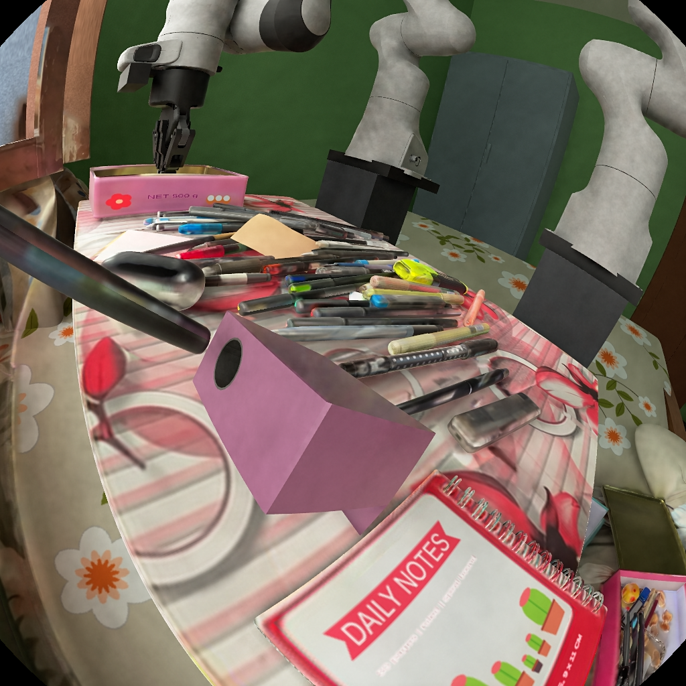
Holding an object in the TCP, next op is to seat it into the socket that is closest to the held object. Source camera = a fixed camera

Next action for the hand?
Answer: Swing the object's rear end 3 degrees toward the bottom of the picture, pivoting on its leading end. Shift the object 2.8 mm toward the bottom of the picture. Then guide it straight in.
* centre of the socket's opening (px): [227, 363]
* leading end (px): [205, 343]
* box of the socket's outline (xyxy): [214, 339, 241, 387]
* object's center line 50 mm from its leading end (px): [25, 246]
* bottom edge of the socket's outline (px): [219, 387]
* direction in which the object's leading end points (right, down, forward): [0.61, 0.39, 0.69]
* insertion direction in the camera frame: [0.63, 0.34, 0.70]
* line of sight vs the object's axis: 68 degrees
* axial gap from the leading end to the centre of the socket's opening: 8.3 mm
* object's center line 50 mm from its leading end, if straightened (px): [20, 258]
